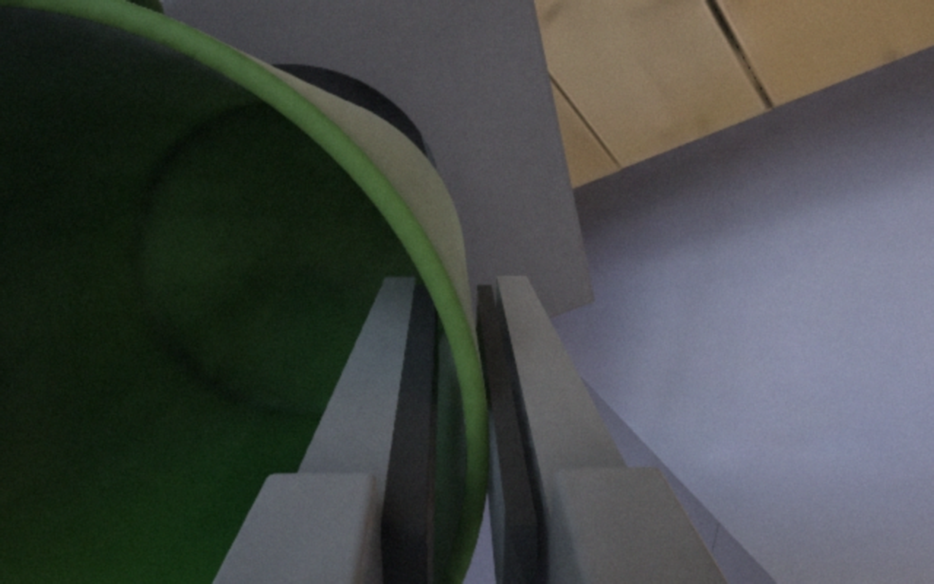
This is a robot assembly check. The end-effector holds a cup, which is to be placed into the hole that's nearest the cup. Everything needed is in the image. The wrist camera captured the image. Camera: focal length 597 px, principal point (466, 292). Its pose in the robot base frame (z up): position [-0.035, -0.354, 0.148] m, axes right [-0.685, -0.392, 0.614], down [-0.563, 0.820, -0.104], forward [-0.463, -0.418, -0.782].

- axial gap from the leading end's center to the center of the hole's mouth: 30 mm
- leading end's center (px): (301, 264)
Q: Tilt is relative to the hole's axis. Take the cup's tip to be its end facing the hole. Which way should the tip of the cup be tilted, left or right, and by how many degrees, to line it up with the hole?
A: Left, 13 degrees
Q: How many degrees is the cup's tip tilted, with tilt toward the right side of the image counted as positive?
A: 13°
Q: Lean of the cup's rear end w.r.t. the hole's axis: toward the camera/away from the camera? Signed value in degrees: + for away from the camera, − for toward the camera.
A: -12
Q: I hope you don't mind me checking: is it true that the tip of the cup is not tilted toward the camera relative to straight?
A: Yes
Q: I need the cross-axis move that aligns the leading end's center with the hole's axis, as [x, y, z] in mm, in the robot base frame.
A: [0.8, -0.3, 0.3]
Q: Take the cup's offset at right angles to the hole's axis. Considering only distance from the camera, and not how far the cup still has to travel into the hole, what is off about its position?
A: It is too far from the camera
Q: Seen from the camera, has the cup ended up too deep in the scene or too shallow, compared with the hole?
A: Too deep
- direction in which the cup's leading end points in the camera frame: [-0.02, -0.24, 0.97]
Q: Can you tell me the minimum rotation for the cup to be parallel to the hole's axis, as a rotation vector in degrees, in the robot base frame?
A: [-3, -13, 12]
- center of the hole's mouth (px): (303, 215)
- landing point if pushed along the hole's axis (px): (305, 217)
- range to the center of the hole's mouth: 17.2 cm
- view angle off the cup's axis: 18°
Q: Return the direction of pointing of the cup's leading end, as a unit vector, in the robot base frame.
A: [-0.30, -0.59, -0.75]
